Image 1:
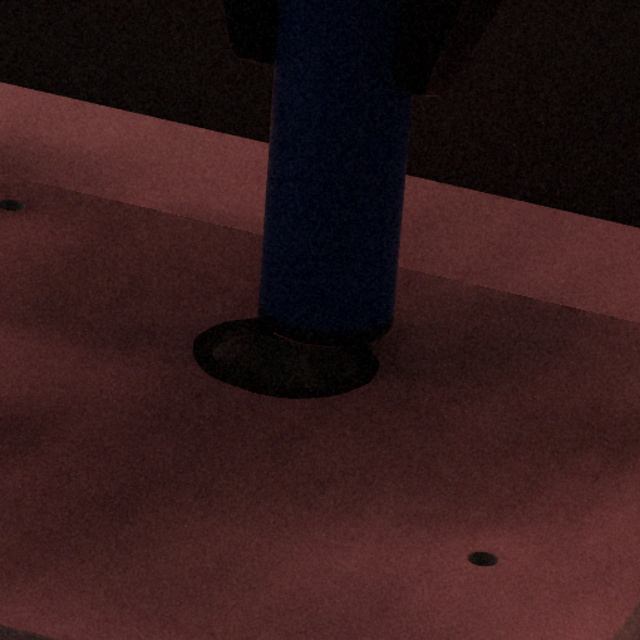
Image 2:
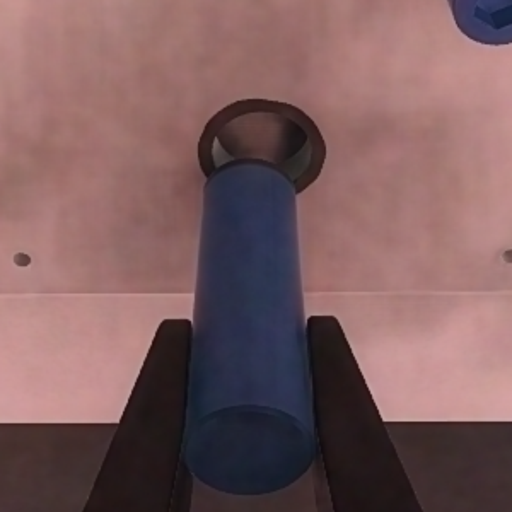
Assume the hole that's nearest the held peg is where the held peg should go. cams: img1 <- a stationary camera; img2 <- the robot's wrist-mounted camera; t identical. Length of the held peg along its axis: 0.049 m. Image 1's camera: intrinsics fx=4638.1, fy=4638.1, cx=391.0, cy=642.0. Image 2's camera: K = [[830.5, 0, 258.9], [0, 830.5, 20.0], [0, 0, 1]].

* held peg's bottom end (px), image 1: (325, 320)
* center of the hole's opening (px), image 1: (285, 356)
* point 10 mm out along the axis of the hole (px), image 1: (292, 278)
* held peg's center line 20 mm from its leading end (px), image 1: (337, 164)
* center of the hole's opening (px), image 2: (262, 153)
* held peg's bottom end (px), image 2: (249, 194)
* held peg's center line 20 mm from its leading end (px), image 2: (248, 277)
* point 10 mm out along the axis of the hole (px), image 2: (261, 191)
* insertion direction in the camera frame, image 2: [0.01, -0.46, 0.89]
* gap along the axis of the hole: 2.5 mm
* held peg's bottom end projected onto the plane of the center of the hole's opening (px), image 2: (249, 185)
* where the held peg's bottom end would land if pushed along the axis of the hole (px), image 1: (323, 339)

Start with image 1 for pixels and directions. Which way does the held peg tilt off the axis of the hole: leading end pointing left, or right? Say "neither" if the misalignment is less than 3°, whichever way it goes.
neither

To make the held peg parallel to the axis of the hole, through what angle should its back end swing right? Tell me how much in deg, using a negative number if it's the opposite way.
+1

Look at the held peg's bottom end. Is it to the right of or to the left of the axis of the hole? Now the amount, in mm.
4.3 mm right

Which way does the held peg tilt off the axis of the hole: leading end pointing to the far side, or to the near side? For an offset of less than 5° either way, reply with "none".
none

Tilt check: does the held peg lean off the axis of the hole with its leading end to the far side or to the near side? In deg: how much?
1° to the far side

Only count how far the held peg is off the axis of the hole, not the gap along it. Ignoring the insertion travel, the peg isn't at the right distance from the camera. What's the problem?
It's too far from the camera.

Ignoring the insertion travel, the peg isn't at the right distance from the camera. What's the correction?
Bring it closer to the camera.

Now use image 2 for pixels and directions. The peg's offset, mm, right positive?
-2.1 mm

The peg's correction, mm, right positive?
2.1 mm
